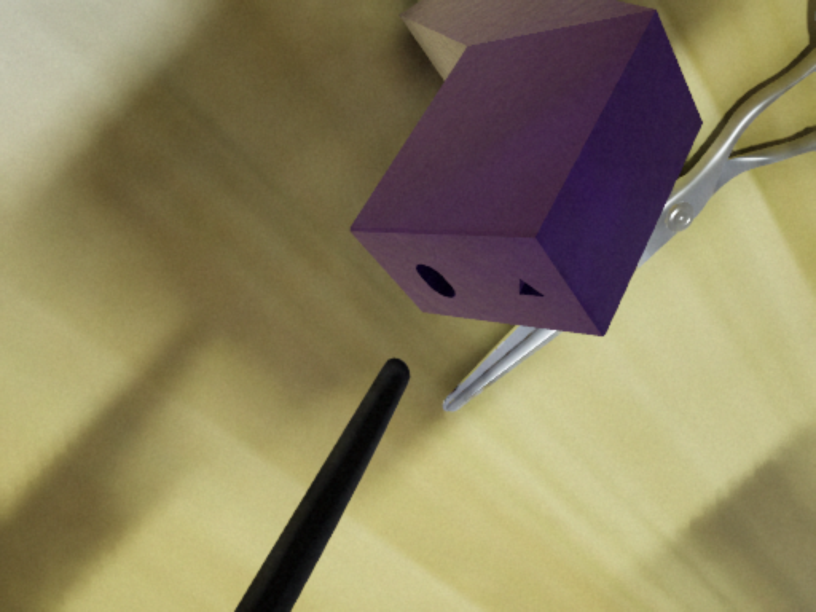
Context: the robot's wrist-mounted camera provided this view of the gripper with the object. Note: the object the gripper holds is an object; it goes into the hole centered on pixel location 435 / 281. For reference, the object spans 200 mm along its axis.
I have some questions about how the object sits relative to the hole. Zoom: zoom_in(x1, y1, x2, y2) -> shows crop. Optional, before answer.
zoom_in(120, 152, 580, 612)
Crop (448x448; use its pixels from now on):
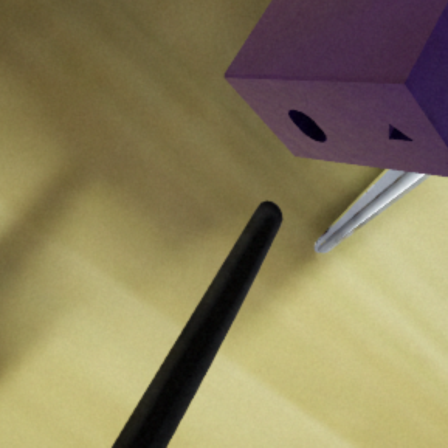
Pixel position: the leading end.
[275, 205]
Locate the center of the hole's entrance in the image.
[307, 126]
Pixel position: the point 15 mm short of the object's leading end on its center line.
[217, 309]
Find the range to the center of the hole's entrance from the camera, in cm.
10.6 cm
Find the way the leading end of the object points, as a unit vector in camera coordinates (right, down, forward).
[0.47, -0.81, 0.36]
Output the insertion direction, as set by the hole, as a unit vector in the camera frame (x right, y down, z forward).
[0.47, -0.80, 0.36]
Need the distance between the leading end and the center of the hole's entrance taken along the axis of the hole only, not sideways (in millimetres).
14.6
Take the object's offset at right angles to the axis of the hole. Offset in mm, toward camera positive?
6.4 mm
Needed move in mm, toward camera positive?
-6.4 mm
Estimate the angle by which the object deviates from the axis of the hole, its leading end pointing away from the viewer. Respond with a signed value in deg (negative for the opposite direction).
0
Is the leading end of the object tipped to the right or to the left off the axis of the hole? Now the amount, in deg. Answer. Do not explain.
0°
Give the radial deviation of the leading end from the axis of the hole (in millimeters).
6.6
